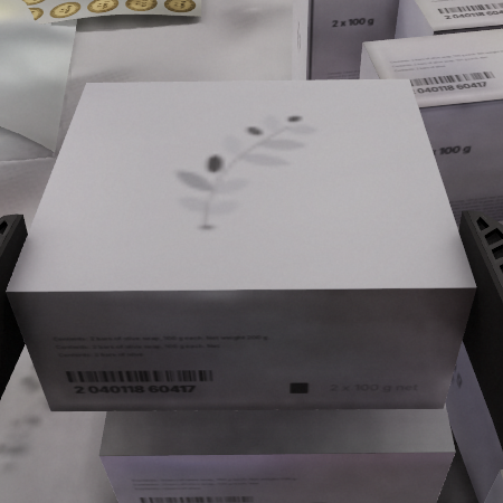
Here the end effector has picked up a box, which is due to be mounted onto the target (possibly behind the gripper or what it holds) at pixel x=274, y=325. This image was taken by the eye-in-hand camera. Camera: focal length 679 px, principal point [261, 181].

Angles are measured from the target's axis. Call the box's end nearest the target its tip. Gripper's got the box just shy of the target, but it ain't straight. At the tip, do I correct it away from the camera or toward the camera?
Away

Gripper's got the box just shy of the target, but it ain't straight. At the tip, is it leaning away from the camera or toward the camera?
Toward

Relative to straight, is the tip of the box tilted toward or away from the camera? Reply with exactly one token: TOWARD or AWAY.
TOWARD

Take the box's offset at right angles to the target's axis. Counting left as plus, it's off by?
8 mm

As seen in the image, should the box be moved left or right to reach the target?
Right
